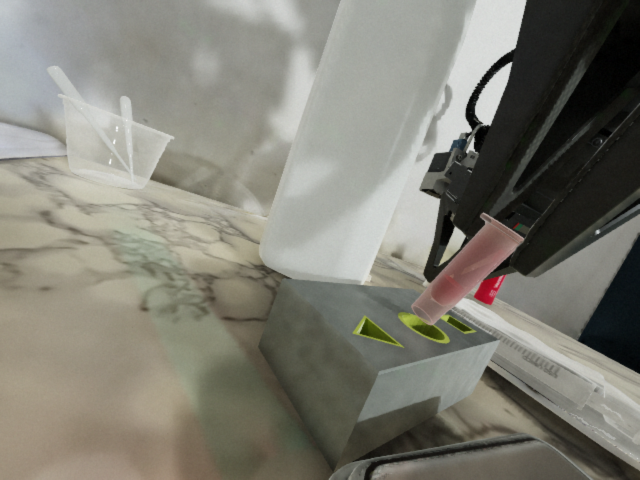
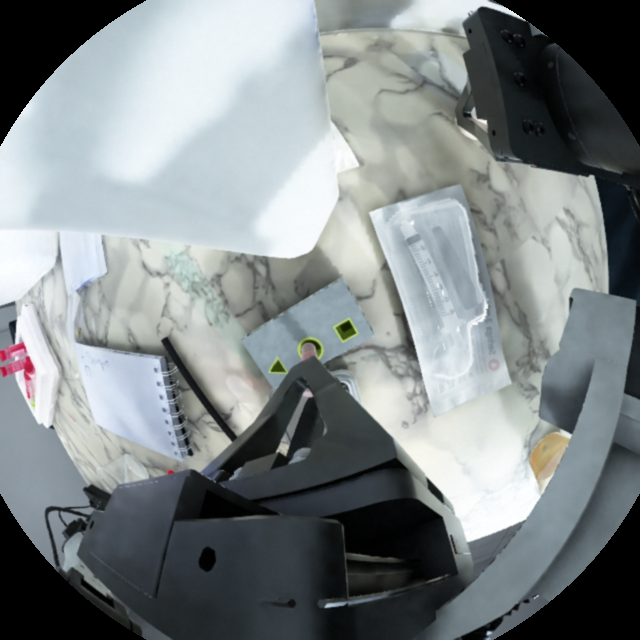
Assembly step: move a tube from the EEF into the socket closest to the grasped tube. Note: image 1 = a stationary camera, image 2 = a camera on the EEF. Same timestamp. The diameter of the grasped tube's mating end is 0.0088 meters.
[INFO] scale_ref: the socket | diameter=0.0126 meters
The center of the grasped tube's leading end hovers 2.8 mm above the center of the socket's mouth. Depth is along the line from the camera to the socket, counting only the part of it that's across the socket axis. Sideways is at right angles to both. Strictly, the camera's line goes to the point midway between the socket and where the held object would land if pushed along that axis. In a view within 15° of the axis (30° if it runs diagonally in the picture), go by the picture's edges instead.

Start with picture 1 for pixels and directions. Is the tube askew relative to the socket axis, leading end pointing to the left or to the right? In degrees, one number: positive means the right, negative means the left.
-17
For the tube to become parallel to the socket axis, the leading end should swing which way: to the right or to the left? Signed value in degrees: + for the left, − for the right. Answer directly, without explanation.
-17
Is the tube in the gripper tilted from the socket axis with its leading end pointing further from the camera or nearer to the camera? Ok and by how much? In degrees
5° further
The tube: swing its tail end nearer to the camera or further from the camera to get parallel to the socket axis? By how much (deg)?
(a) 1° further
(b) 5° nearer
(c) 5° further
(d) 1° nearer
c
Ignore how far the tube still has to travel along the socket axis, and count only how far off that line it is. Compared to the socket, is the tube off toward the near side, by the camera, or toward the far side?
Toward the far side, 1.0 mm.
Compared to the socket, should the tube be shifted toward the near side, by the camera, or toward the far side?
Toward the near side, 1.0 mm.
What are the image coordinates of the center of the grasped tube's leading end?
[422, 314]
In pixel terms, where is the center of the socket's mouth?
[423, 326]
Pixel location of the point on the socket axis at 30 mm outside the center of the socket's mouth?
[467, 232]
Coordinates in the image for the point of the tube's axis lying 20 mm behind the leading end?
[471, 265]
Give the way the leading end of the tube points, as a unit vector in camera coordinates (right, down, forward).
[-0.53, 0.77, 0.35]
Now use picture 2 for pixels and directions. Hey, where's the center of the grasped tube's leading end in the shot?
[308, 348]
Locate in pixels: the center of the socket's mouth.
[310, 349]
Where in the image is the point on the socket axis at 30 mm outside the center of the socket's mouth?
[301, 370]
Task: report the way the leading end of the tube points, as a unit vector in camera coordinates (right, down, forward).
[-0.09, -0.43, 0.90]
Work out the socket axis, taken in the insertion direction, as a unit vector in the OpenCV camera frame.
[0.10, -0.21, 0.97]
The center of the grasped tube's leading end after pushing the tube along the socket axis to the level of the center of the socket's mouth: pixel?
[309, 347]
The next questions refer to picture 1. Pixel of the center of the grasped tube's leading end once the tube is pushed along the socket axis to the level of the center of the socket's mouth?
[418, 322]
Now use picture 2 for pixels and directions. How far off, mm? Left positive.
1.3 mm
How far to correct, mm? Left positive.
-1.3 mm
